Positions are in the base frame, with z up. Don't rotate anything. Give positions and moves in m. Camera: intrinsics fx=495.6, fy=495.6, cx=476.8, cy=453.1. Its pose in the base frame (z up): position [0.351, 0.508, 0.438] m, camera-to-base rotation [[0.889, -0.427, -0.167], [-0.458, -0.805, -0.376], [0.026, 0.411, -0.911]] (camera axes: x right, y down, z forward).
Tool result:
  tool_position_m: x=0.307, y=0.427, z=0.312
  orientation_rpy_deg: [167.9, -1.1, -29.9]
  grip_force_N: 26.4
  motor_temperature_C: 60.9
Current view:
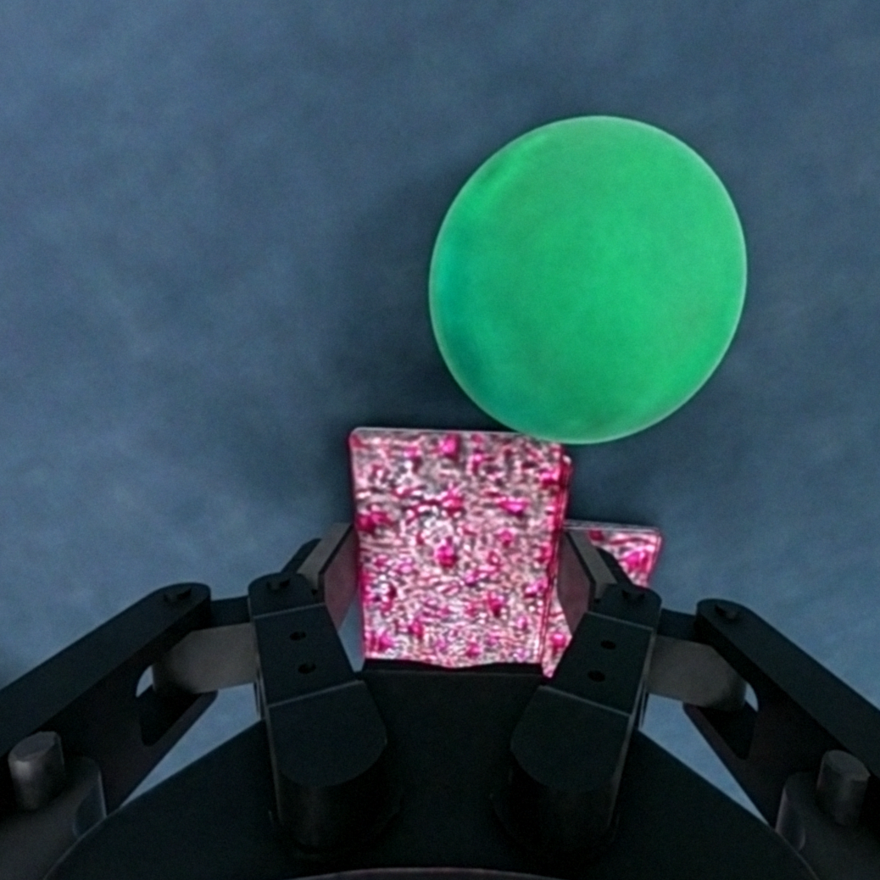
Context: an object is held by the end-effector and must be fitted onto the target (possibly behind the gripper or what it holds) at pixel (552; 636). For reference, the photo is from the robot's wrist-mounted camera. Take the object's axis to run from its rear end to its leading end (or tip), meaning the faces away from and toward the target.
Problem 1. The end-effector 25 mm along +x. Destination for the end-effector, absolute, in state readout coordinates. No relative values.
x=0.332, y=0.427, z=0.312
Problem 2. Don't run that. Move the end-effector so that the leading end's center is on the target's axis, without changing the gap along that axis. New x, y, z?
x=0.322, y=0.387, z=0.312
